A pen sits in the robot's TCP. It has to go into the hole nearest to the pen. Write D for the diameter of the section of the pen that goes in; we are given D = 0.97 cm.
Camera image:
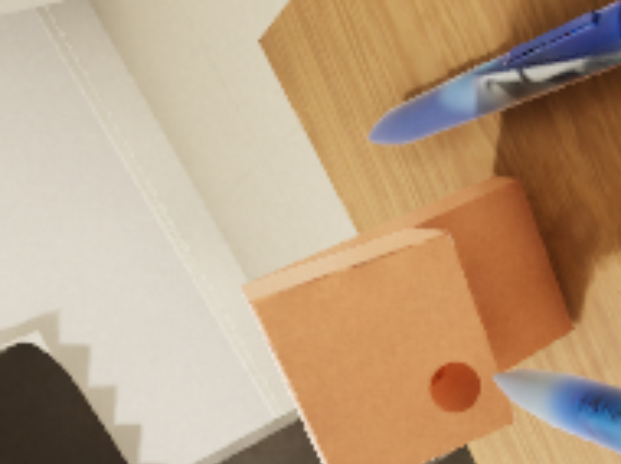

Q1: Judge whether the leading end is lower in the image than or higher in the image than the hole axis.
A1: higher
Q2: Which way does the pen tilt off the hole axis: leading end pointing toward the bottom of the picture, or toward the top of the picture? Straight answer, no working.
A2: down
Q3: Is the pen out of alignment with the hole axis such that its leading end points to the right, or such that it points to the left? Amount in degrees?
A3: 5° left
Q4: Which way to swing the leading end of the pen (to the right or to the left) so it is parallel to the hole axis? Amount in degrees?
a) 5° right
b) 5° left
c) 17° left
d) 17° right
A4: a
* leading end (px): (497, 377)
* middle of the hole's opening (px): (455, 387)
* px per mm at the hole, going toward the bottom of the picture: 4.2
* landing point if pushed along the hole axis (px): (459, 356)
